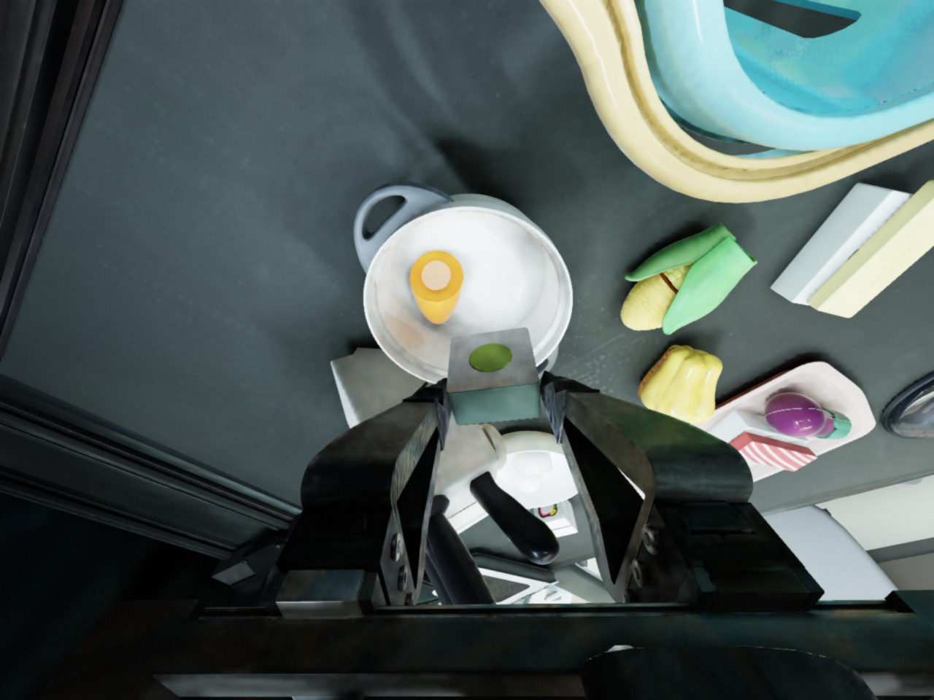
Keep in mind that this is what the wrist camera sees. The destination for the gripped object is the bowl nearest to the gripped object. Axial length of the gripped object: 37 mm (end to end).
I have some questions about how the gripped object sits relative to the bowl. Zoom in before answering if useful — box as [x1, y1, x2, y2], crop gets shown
[300, 80, 710, 490]
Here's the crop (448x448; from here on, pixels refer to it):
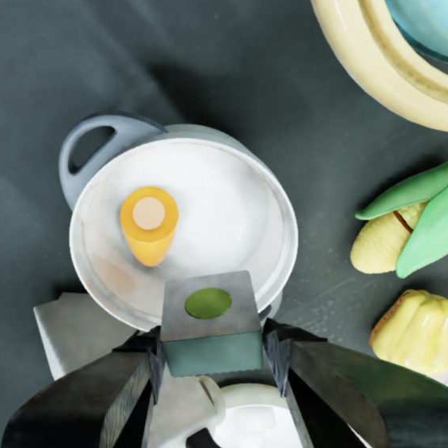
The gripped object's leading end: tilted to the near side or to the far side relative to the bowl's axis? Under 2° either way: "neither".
neither
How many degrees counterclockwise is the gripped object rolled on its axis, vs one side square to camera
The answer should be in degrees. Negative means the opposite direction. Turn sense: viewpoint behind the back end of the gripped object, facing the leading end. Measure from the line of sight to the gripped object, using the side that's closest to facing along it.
4.9
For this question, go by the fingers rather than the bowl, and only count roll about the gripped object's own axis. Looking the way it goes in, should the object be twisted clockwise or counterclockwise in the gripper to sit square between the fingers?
It should be twisted clockwise in the gripper.
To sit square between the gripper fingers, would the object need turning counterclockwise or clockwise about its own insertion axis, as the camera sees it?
Clockwise
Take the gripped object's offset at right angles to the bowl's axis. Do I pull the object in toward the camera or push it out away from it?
Pull it in toward the camera, 1.3 mm.
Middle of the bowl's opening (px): (183, 257)
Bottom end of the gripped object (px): (209, 293)
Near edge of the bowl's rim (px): (177, 141)
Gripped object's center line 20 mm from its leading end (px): (211, 324)
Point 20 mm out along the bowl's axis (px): (183, 279)
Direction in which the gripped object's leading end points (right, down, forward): [0.02, -0.63, 0.78]
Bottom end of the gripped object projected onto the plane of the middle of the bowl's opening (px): (206, 258)
